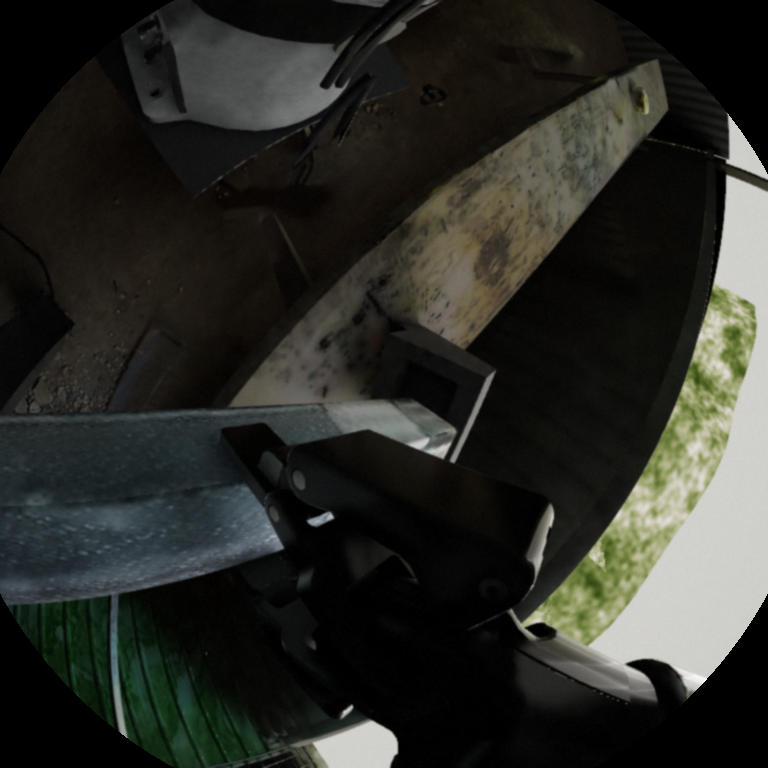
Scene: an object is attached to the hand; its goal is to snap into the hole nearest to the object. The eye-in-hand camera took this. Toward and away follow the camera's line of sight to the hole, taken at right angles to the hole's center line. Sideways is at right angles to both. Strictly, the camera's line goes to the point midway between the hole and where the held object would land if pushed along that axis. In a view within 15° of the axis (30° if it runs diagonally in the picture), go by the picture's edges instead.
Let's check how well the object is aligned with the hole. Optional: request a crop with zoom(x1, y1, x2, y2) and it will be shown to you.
zoom(90, 260, 500, 670)
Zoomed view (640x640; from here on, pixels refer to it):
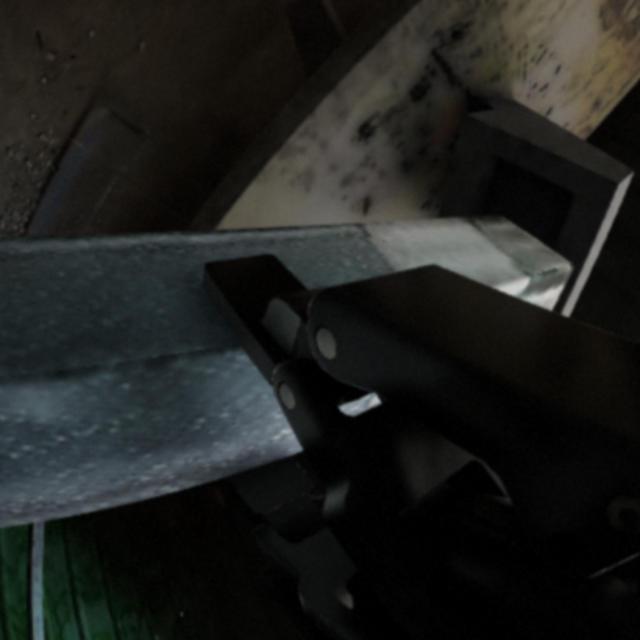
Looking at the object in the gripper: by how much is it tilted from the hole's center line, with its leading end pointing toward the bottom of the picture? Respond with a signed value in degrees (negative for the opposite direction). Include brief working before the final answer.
Leading end at (513, 283)
50 mm back along its center line: (446, 301)
If it were straight, that would be at (457, 328)
The difference has a component of 28.7 px toward the top of the picture
At about 2.4 px/mm, that's 28.7 / 2.4 = 12.0 mm
Its back end leans asin(12.0 / 50) = 14° that way, so its leading end points toward the bottom of the picture
Answer: 14
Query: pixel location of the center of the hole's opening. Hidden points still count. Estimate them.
(514, 218)
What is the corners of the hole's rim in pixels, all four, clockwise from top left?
(488, 151), (575, 193), (539, 284), (461, 239)
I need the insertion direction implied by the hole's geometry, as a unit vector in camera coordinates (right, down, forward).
[0.55, -0.22, 0.81]
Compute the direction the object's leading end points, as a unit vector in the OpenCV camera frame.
[0.64, 0.00, 0.77]
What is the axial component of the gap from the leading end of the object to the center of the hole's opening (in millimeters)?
22.8
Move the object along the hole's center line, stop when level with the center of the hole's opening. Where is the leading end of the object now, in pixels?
(532, 267)
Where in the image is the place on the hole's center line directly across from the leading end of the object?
(493, 231)
